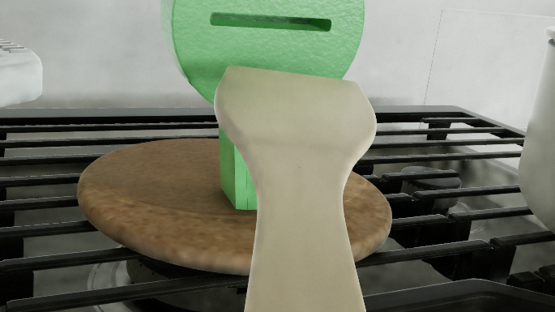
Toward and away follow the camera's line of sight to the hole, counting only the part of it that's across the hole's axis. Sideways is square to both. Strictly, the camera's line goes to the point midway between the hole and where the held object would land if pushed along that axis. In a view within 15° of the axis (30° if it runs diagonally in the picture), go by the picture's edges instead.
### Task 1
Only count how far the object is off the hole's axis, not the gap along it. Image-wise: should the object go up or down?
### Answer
Up

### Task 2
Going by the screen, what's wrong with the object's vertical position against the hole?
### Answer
It's low

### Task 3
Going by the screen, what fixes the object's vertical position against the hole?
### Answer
Bring it higher

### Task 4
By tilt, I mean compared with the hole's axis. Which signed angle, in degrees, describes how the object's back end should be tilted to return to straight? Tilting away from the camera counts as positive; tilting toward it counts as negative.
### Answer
+17°

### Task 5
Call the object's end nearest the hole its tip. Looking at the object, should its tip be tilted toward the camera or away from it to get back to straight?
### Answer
toward

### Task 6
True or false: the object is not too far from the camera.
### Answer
False

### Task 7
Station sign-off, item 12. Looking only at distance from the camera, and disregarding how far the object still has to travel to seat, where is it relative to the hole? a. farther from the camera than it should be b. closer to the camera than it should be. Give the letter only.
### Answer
a

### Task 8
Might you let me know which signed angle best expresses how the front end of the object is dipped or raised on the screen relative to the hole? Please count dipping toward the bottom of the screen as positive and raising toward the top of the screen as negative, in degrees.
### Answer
-11°

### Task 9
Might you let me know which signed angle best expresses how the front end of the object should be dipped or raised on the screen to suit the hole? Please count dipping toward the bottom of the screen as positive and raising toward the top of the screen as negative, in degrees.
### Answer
+11°
